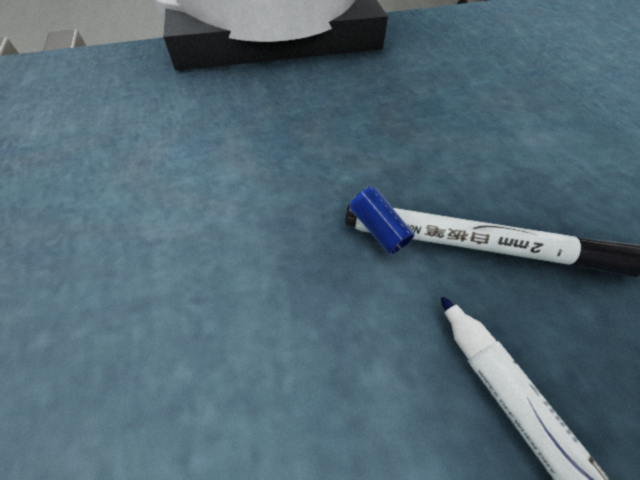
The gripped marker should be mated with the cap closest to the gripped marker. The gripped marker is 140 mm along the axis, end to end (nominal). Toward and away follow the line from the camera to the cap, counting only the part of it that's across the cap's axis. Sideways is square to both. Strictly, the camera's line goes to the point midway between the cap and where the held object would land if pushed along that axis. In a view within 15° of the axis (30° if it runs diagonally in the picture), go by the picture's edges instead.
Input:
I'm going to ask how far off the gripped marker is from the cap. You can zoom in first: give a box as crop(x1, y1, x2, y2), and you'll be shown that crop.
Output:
crop(340, 160, 530, 350)
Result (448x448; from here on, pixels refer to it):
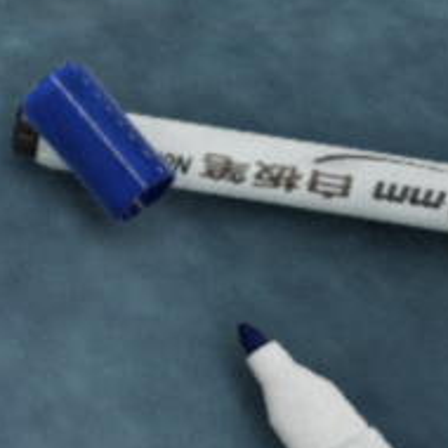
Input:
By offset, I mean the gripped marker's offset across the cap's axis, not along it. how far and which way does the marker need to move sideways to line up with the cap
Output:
1.8 mm right
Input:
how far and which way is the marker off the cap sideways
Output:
1.8 mm left
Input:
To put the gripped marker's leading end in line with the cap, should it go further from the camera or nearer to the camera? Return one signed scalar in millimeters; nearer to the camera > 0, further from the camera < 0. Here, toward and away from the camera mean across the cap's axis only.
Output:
2.6
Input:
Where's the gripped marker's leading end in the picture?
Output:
[240, 324]
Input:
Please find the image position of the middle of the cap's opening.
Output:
[146, 199]
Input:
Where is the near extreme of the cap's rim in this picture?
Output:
[141, 193]
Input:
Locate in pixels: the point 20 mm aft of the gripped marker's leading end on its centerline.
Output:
[312, 419]
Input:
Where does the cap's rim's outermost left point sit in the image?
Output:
[120, 220]
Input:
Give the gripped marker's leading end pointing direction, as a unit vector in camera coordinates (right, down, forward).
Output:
[-0.44, -0.74, 0.51]
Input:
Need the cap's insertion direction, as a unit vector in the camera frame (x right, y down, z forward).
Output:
[-0.56, -0.75, 0.36]
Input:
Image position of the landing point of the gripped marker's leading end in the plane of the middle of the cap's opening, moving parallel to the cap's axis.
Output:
[141, 207]
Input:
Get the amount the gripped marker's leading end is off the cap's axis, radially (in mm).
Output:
3.1 mm
